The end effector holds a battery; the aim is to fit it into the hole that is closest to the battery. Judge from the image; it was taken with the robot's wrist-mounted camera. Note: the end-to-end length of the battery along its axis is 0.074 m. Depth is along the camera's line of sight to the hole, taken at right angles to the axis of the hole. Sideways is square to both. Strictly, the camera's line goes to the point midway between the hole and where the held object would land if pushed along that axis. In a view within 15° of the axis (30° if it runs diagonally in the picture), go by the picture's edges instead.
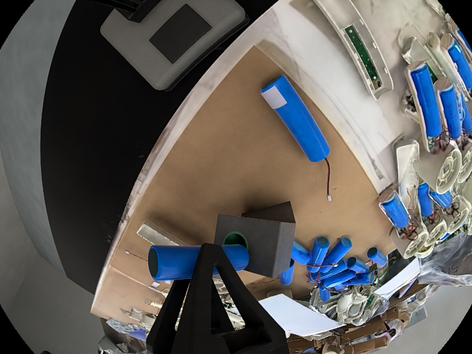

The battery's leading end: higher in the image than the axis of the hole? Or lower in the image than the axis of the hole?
Lower

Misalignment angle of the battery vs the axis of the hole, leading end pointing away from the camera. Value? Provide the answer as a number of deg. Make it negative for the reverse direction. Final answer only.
-11

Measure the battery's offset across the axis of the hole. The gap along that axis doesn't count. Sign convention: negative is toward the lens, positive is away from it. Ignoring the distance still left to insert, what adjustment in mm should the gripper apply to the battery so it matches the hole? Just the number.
4.9

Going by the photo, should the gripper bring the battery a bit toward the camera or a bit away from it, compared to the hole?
A bit away from the camera, 4.9 mm.
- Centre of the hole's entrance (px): [234, 247]
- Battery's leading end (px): [240, 257]
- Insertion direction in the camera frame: [0.56, 0.25, 0.79]
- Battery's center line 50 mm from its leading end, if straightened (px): [195, 264]
